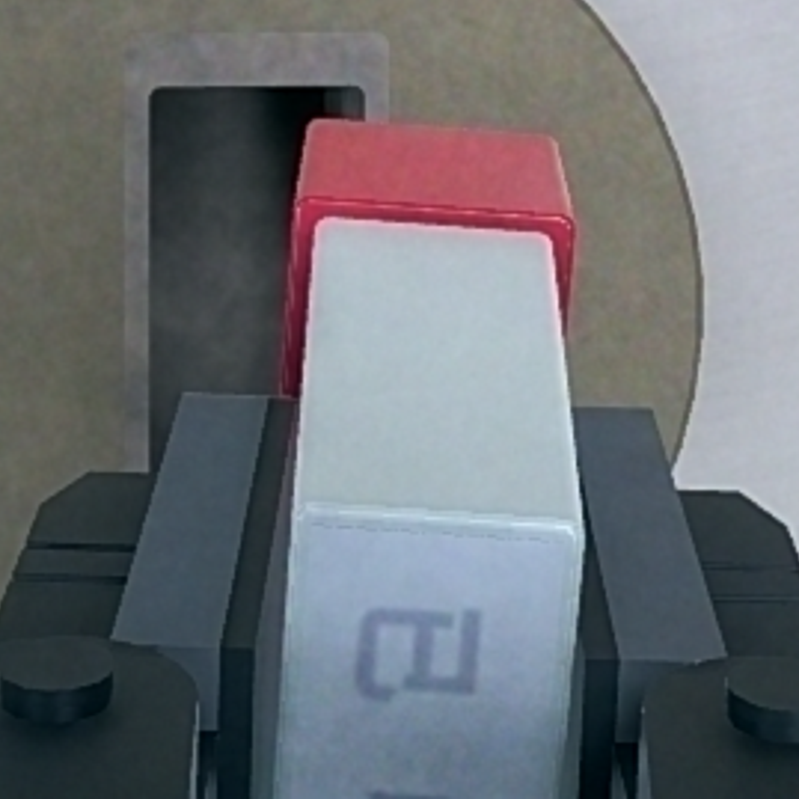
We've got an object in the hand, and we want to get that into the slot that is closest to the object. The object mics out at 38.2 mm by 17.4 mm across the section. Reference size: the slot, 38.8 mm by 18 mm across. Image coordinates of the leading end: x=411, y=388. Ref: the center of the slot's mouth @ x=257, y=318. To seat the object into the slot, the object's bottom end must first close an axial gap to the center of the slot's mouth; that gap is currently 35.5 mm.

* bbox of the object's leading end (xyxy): [269, 116, 558, 651]
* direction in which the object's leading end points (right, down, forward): [-0.03, -0.16, 0.99]

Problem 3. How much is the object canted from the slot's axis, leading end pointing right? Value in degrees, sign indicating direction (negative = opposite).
+8

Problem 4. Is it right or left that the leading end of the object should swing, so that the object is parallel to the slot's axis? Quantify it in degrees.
left, 8°

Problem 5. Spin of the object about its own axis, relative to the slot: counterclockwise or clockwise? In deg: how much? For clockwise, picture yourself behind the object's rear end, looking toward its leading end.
clockwise, 4°

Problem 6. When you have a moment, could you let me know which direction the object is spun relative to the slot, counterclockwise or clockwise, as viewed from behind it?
Clockwise

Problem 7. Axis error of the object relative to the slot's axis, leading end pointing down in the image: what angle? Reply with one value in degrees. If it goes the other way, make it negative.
-9

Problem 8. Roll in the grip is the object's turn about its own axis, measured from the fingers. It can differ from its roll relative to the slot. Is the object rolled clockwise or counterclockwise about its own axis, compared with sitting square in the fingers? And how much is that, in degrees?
clockwise, 2°
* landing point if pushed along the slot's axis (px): x=350, y=316
